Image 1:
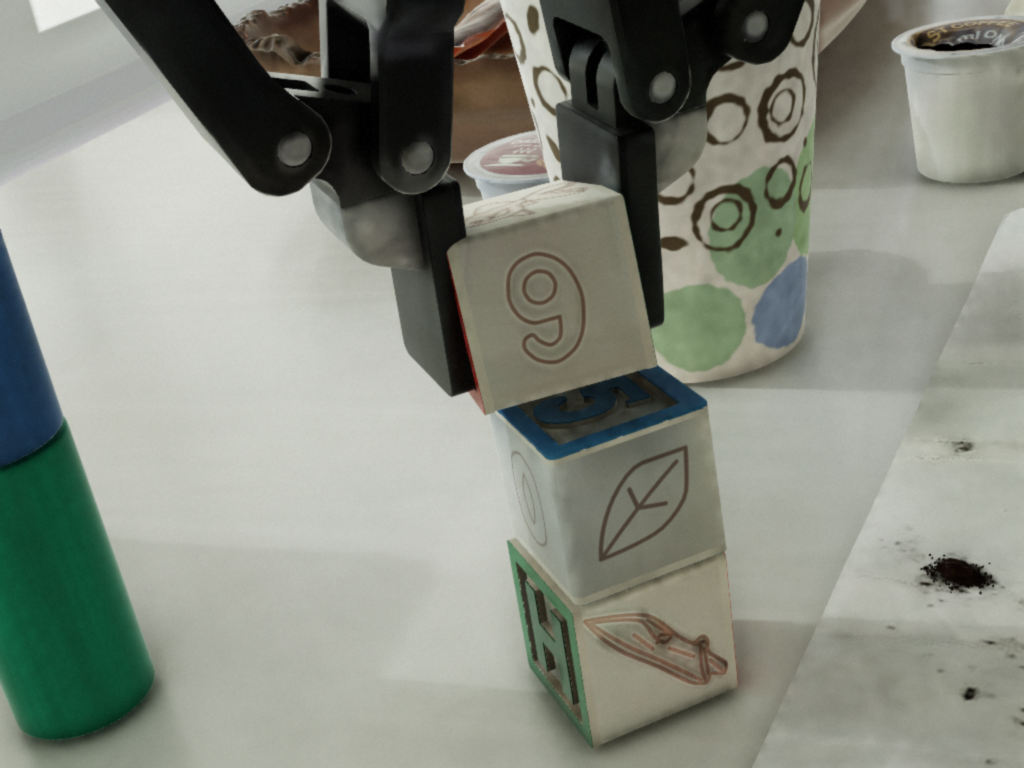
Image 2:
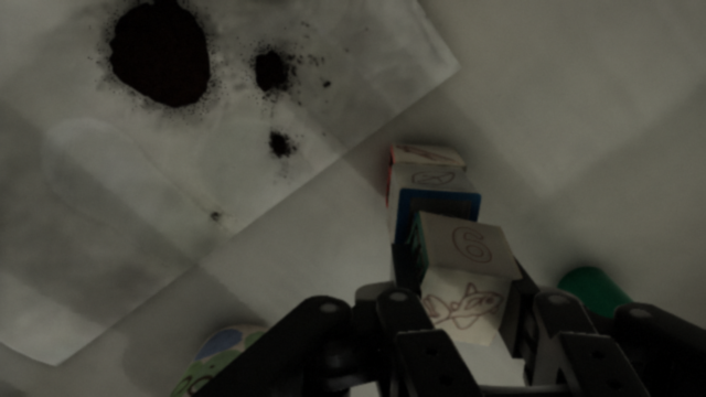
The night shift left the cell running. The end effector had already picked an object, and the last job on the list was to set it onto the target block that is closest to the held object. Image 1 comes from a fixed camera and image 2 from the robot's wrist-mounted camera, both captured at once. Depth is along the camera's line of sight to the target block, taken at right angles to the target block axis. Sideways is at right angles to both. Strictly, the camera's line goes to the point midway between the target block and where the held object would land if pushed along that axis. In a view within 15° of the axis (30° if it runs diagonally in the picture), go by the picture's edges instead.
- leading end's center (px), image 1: (551, 370)
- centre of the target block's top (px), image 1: (592, 397)
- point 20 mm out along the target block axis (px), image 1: (576, 291)
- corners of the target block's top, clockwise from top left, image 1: (482, 394), (632, 344), (711, 401), (547, 459)
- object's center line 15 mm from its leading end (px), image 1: (533, 288)
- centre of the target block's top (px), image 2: (436, 227)
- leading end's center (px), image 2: (446, 250)
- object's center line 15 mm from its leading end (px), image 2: (453, 277)
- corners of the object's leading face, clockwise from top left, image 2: (418, 209), (499, 225), (470, 286), (396, 273)
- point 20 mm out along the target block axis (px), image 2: (445, 254)
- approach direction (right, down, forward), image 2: [0.00, -0.38, 0.92]
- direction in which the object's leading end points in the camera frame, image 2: [0.01, -0.52, 0.85]
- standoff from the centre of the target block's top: 4 mm
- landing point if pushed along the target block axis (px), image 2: (444, 245)
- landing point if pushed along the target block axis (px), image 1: (555, 390)
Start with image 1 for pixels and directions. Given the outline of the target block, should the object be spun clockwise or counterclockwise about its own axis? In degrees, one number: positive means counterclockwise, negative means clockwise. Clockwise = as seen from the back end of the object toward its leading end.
8
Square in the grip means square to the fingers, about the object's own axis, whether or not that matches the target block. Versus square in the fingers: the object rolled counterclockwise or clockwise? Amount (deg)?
clockwise, 12°
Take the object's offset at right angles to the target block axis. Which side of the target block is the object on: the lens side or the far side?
the far side
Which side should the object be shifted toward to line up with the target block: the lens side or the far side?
the lens side
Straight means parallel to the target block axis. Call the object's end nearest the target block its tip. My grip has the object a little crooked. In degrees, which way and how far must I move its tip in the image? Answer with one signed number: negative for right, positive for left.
3°
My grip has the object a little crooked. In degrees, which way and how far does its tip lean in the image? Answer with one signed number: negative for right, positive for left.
-3°
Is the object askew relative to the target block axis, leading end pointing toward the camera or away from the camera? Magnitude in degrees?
toward, 9°
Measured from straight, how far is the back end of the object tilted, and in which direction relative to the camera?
9°, away from the camera
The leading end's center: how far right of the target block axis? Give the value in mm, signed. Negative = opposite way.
-6
